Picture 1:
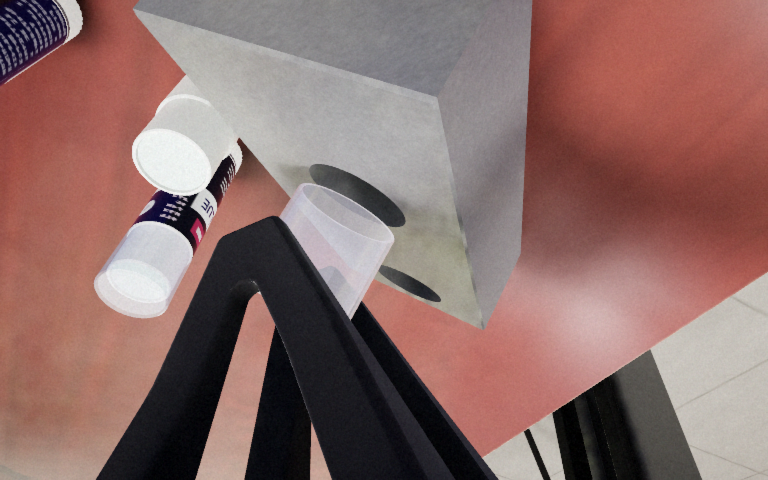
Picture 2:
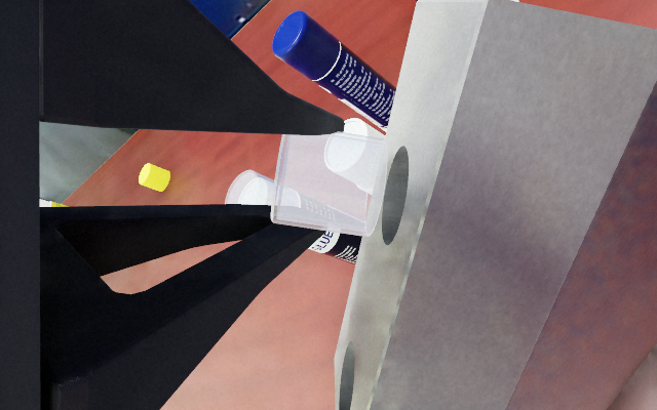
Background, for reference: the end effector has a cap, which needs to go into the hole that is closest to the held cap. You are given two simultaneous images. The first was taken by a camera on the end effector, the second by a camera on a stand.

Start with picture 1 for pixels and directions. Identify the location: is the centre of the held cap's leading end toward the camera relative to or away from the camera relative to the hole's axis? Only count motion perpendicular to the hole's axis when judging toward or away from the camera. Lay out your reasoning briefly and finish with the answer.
Picture 1: leading end at x=346, y=214, hole at x=356, y=197
Picture 2: leading end at x=375, y=188, hole at x=394, y=195
Let g be the gap along the axis, d the offset away from picture 1's camera, and s the offset to the right in picture 1
s ≈ 0.0 mm
In picture 1 it looks 4.6 mm out along the axis: 0.96 g + 0.29 d = 4.6
In picture 2 it looks -1.1 mm across the axis (down is positive): 0.65 d + 0.76 s = -1.1
Solving: g = 5.3 mm, d = -1.7 mm
Final answer: toward
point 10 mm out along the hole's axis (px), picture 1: x=335, y=233
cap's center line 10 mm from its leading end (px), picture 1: x=324, y=251
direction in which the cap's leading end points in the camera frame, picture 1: [0.47, -0.85, 0.24]
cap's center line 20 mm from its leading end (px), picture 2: x=297, y=176
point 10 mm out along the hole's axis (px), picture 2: x=355, y=189
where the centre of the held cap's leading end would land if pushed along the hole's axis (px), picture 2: x=395, y=191
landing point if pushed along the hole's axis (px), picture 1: x=357, y=195
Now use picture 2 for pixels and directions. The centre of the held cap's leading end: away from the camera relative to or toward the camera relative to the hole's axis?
toward
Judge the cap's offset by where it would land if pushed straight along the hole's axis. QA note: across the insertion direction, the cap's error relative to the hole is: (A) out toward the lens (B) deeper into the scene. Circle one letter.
A
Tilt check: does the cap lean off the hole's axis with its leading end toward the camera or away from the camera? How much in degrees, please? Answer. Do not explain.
0°
